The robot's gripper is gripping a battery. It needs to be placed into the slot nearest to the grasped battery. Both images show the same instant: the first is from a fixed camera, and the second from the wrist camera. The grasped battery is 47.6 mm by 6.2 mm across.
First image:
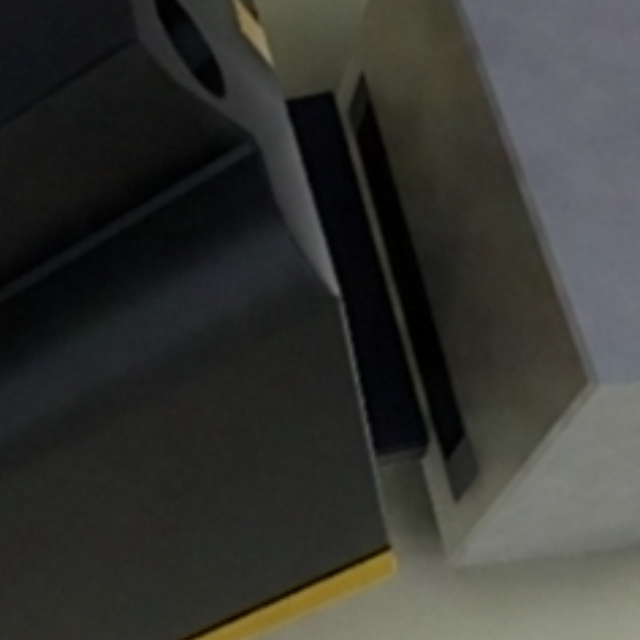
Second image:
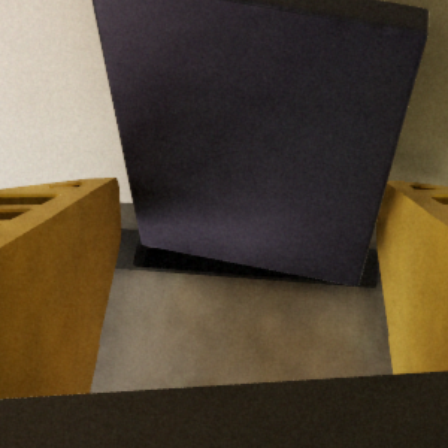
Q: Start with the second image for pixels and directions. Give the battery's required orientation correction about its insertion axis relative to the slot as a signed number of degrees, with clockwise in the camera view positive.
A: -7°
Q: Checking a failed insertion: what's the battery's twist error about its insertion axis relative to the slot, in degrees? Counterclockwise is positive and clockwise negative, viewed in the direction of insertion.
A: -7°
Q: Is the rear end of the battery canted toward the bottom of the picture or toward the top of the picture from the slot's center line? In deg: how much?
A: Up, 16 degrees
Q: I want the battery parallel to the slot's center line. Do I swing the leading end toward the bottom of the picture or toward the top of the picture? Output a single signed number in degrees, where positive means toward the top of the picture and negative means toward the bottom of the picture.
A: +16
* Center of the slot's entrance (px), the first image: (405, 269)
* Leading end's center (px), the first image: (379, 264)
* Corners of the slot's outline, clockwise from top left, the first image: (369, 98), (465, 434), (446, 463), (356, 136)
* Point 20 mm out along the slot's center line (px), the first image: (241, 274)
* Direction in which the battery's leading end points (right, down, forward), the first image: [0.98, -0.21, 0.06]
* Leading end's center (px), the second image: (252, 253)
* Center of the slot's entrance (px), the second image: (247, 258)
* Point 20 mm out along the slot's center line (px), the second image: (247, 233)
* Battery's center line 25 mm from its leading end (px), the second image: (254, 185)
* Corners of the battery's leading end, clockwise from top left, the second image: (151, 221), (362, 261), (358, 288), (140, 246)
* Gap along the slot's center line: 3 mm
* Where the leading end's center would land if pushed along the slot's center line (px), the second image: (252, 257)
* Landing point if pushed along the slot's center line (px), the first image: (402, 264)
